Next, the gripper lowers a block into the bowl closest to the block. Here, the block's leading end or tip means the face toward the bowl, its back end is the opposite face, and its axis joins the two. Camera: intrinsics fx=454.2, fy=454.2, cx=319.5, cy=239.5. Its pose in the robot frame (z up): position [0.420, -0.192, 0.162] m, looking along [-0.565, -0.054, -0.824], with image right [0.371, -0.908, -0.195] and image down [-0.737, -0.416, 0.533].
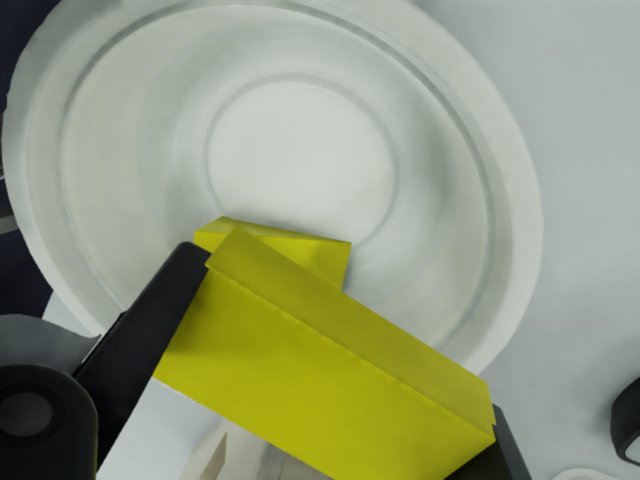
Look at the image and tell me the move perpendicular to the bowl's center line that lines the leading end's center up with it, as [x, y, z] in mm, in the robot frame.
[-15.8, 24.3, 0.0]
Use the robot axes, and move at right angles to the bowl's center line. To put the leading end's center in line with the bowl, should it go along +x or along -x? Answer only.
-x
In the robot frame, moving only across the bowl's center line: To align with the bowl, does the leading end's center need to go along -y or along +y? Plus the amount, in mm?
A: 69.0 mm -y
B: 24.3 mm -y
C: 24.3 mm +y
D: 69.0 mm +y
C
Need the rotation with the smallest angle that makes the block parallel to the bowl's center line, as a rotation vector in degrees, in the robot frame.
[0, -5, 0]
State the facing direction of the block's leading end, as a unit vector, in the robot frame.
[-0.09, -0.01, -1.00]
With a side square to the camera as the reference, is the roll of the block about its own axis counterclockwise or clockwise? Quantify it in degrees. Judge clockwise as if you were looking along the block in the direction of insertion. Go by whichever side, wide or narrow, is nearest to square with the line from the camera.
22 deg clockwise
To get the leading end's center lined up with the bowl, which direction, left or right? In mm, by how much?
25.0 mm left
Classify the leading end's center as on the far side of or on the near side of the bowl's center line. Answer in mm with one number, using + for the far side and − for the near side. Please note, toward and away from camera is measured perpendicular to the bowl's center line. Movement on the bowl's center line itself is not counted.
-14.5
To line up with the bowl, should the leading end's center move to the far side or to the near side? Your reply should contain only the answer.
Far side
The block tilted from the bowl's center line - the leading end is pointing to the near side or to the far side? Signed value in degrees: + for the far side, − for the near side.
5
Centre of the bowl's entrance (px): (252, 260)
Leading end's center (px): (326, 351)
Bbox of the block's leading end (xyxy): [176, 223, 488, 453]
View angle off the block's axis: 42 deg
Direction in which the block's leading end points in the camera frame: [0.17, -0.46, 0.87]
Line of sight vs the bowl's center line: 40 deg
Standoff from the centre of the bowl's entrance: 35.3 mm
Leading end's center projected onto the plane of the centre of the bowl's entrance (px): (350, 256)
